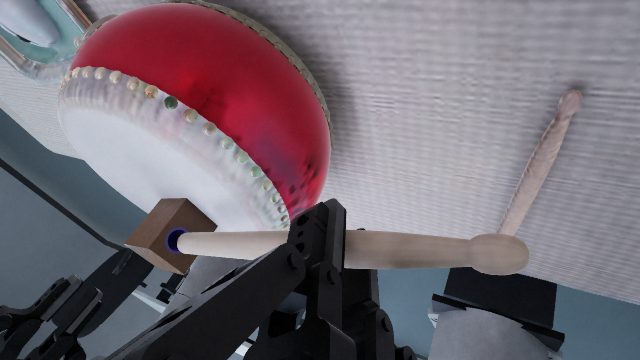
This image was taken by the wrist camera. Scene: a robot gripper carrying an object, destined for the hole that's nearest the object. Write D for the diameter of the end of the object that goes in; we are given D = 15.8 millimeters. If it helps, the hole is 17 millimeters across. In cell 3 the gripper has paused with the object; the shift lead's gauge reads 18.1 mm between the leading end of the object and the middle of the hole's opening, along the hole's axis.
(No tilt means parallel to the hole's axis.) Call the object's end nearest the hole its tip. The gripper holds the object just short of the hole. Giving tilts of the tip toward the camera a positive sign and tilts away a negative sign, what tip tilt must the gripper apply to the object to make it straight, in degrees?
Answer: +8°
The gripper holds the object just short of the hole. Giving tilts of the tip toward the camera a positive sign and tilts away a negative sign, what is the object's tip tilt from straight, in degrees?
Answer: -8°
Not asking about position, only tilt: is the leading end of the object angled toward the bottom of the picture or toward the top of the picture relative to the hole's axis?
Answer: down
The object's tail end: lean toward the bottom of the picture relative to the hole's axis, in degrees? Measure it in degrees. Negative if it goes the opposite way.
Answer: -2
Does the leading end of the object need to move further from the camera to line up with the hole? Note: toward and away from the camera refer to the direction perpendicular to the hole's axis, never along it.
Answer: yes
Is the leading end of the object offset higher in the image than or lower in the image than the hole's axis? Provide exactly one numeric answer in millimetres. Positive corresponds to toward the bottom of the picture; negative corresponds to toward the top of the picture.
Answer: 1.2
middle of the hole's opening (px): (178, 240)
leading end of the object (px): (186, 243)
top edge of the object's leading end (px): (188, 233)
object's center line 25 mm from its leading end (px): (199, 243)
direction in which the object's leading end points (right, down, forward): [-0.65, 0.11, 0.75]
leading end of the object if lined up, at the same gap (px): (189, 241)
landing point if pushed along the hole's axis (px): (174, 241)
